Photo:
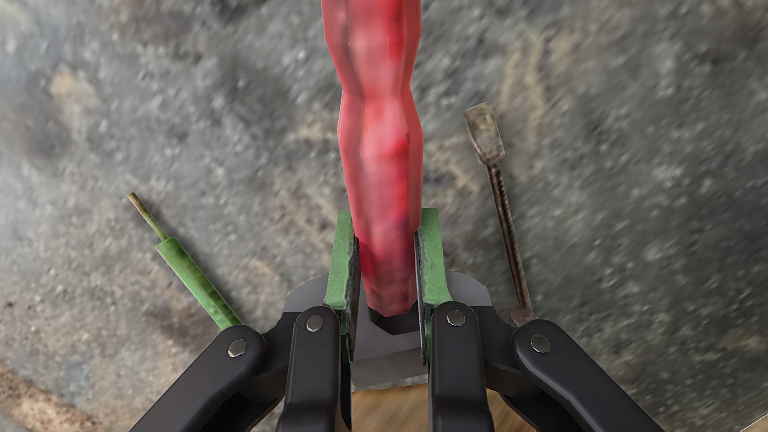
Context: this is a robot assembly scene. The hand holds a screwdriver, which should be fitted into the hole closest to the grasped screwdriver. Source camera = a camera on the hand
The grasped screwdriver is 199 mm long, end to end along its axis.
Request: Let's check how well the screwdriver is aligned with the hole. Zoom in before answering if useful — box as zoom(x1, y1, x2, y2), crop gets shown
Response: zoom(260, 110, 560, 410)
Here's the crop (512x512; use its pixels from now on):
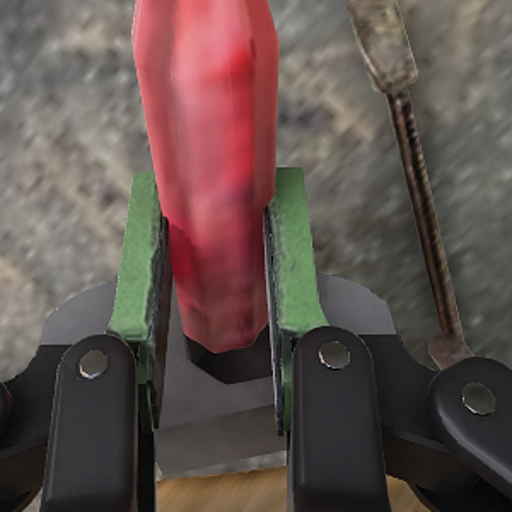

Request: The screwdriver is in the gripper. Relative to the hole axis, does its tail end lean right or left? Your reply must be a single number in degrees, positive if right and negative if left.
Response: 0.8

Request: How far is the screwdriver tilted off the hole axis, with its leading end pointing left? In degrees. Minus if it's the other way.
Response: 0.8

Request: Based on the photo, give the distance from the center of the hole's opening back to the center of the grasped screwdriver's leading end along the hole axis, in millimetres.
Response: 2

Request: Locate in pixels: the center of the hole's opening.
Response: (238, 328)

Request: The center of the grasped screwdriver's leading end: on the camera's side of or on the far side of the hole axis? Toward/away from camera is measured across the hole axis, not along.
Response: Far side

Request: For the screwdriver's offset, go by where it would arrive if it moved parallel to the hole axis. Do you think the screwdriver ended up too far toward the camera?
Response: No

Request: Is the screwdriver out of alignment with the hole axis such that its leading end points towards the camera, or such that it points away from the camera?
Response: Towards

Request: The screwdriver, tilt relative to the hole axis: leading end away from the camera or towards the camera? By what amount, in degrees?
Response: 2.3° towards

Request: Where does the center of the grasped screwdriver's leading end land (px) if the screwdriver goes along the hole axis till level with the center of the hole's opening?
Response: (225, 319)

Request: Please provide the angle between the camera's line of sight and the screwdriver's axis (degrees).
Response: 32.3

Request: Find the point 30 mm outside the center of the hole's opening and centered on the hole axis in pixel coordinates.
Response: (232, 260)

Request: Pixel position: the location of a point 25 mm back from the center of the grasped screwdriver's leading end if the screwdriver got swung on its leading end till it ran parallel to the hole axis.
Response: (218, 259)

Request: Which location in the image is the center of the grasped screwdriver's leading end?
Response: (225, 315)

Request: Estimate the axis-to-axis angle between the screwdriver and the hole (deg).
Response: 2.5
